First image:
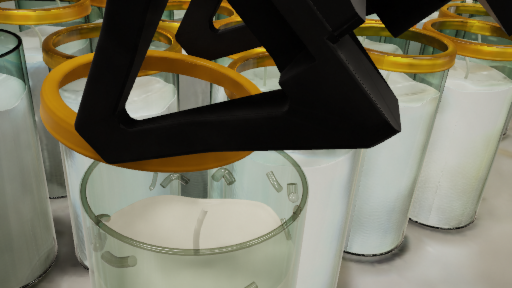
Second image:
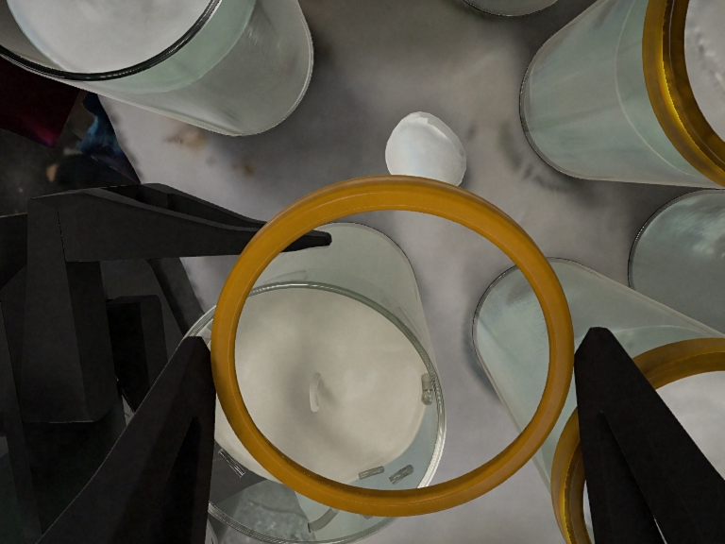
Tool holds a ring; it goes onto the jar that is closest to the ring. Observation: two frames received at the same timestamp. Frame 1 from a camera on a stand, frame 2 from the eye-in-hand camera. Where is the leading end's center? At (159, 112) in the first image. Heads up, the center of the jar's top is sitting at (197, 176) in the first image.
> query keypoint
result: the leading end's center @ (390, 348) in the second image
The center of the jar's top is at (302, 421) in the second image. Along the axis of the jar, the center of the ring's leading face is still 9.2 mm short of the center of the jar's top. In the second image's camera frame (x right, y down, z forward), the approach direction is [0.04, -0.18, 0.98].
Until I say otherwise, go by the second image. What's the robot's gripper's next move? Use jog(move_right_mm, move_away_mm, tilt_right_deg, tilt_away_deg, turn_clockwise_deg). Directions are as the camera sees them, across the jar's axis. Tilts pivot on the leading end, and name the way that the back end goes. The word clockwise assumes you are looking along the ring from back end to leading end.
jog(-16.6, 25.2, -2, -6, 0)
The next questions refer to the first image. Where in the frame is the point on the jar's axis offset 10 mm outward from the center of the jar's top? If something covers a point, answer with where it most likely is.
(197, 148)
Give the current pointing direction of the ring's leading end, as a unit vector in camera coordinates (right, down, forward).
[-0.17, 0.86, 0.49]
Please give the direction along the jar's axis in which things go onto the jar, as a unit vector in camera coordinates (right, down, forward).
[-0.06, 0.88, 0.48]
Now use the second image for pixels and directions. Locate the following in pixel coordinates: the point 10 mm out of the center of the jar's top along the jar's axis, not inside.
(295, 440)
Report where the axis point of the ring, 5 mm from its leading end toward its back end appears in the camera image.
(390, 358)
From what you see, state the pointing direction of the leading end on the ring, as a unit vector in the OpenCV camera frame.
[0.03, -0.29, 0.96]
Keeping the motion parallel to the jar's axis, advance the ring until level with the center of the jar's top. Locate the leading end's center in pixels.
(389, 336)
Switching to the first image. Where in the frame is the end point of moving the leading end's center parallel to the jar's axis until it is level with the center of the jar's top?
(160, 135)
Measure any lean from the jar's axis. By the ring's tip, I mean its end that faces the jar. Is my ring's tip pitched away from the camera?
Yes.
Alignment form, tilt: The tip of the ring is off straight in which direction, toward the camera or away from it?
The tip is off straight by 2° away from the camera.
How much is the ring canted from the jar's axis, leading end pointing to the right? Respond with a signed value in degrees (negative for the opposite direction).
-6
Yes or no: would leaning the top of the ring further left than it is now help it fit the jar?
yes
